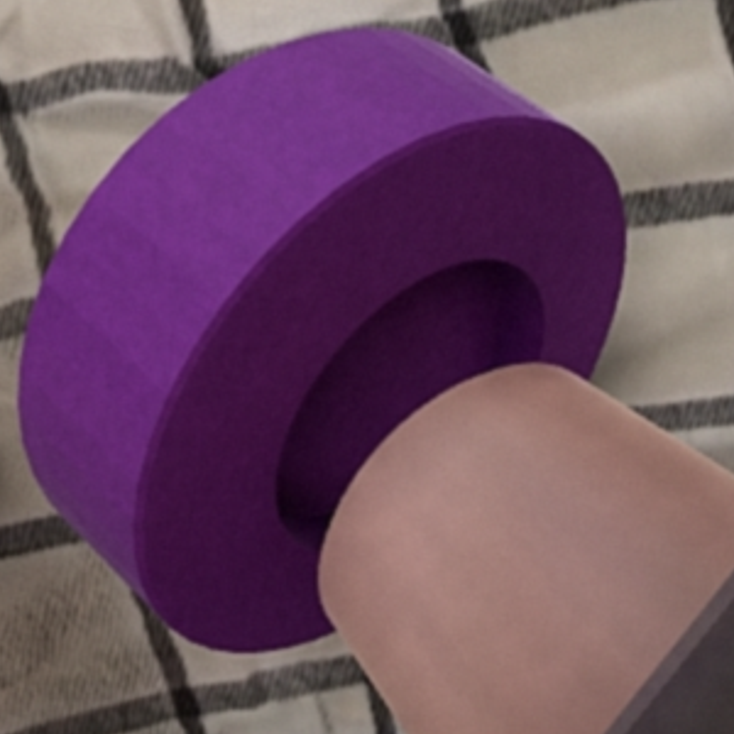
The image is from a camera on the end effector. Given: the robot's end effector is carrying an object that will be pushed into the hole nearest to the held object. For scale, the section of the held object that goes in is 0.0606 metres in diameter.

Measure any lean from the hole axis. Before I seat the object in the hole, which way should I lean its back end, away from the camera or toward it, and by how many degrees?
Away from the camera, by 8 degrees.

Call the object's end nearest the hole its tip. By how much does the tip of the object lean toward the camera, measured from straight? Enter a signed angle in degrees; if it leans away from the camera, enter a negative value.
-8°

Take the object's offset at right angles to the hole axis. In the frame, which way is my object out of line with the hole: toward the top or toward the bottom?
bottom

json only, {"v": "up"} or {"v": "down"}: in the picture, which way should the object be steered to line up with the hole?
{"v": "up"}

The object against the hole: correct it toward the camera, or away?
away

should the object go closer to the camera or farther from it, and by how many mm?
farther from the camera, 2 mm

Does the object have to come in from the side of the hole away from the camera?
No
